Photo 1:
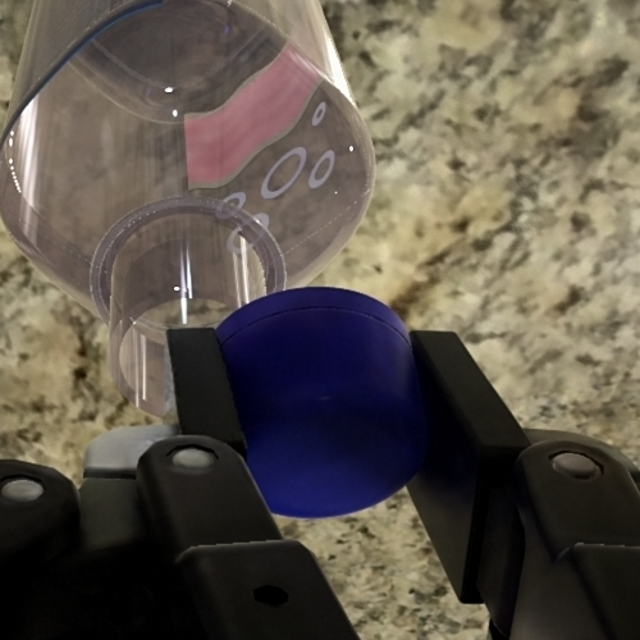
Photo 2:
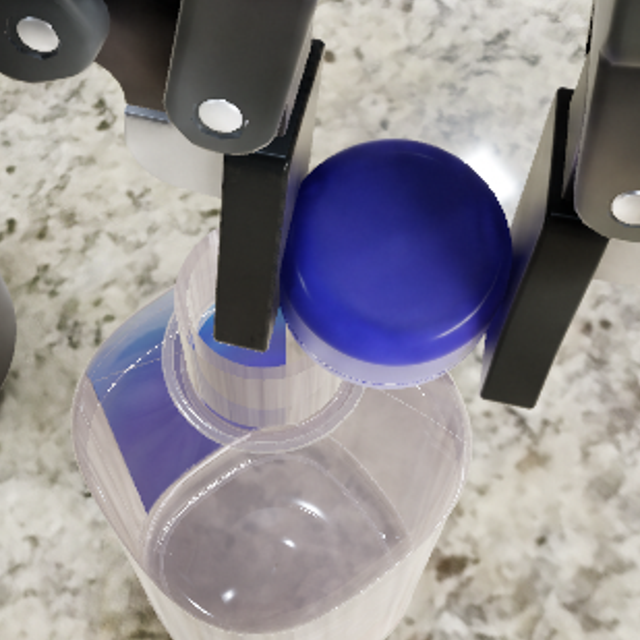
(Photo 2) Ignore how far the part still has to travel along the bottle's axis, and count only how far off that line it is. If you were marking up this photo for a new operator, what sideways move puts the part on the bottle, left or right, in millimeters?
Left, 16.7 mm

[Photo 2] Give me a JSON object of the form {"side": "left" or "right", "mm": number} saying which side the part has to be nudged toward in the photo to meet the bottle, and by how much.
{"side": "left", "mm": 16.7}

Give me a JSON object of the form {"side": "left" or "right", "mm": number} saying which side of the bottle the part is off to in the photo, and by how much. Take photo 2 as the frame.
{"side": "right", "mm": 16.7}

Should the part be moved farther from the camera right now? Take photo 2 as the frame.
No

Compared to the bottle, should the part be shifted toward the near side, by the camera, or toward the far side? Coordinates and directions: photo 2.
Toward the near side, 1.4 mm.

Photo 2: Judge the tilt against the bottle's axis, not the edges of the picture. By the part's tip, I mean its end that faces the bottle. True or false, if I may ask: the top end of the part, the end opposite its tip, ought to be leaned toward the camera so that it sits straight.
False

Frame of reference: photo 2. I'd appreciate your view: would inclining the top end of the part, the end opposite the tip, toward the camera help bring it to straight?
No

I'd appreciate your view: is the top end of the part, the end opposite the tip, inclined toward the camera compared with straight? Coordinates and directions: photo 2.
Yes
